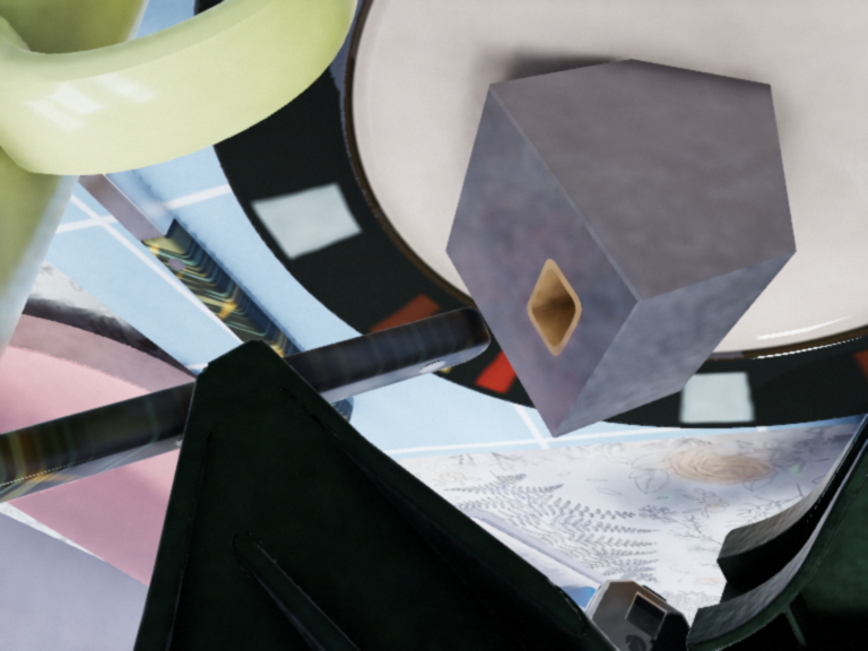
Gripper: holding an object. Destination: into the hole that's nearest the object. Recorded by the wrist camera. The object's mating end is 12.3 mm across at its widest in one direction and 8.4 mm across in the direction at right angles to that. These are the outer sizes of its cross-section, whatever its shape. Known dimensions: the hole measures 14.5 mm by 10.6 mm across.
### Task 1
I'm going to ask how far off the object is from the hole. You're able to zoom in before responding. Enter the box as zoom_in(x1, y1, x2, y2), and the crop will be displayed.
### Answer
zoom_in(240, 160, 620, 540)
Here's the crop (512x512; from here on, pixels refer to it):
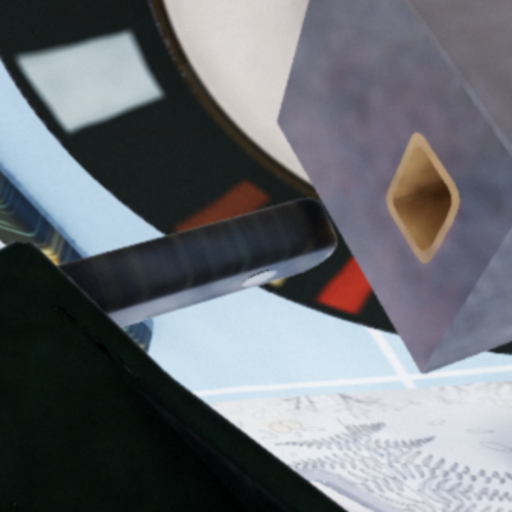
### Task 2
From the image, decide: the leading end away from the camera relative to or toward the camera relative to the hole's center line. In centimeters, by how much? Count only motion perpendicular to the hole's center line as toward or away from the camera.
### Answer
away, 1.34 cm
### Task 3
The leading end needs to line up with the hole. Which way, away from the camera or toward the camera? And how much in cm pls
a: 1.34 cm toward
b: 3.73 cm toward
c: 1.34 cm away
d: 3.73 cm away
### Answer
a
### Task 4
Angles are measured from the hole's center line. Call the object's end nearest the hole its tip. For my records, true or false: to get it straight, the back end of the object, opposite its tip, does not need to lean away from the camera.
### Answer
False
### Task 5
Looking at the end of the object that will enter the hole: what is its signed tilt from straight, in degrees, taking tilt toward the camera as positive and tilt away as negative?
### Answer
-3°
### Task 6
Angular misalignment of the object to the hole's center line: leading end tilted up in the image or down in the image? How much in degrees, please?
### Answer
down, 1 deg
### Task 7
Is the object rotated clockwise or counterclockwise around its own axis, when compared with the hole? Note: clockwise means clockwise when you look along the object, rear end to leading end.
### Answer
clockwise
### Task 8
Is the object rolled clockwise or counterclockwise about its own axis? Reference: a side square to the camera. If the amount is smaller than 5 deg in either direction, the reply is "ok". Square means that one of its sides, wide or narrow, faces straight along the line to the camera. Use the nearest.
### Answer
counterclockwise
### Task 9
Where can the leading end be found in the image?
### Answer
(325, 229)
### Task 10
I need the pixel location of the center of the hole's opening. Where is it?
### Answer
(421, 200)
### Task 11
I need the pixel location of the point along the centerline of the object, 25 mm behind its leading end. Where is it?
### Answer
(172, 273)
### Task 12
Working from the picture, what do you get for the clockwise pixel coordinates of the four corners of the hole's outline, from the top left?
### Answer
(417, 140), (456, 199), (425, 258), (390, 201)
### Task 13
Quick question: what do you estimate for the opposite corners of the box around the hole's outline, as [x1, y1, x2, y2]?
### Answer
[390, 140, 456, 258]
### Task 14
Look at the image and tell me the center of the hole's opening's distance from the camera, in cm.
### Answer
15.0 cm
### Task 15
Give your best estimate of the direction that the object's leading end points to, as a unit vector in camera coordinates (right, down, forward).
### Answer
[0.88, -0.24, 0.41]
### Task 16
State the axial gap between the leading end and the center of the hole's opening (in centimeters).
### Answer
0.94 cm
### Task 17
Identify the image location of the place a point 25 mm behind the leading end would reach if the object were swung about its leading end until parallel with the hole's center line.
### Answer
(170, 277)
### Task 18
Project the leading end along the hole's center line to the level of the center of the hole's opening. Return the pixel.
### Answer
(379, 212)
